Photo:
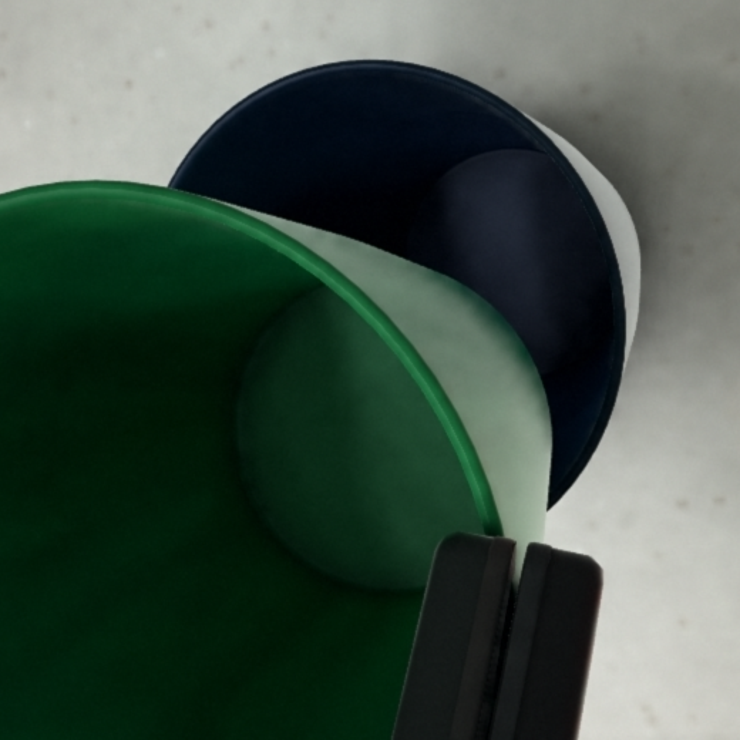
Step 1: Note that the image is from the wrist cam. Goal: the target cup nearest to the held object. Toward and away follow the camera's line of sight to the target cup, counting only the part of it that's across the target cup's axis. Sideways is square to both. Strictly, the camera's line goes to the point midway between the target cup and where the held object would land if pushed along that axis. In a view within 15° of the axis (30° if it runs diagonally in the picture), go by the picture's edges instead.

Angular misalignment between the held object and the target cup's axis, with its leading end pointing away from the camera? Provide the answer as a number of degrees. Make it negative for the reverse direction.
+3
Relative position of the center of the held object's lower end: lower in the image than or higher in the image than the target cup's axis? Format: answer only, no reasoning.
Lower
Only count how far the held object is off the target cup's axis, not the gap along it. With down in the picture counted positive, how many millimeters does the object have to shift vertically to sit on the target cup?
-16 mm
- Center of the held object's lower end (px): (386, 431)
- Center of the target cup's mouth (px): (366, 320)
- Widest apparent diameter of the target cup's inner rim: 496 px
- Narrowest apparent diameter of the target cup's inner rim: 459 px
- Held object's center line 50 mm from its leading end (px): (250, 518)
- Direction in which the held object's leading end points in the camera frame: [0.28, -0.10, 0.95]
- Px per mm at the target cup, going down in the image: 6.5
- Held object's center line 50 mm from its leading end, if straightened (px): (229, 521)
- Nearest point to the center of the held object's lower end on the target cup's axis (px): (359, 323)
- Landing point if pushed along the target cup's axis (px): (393, 426)
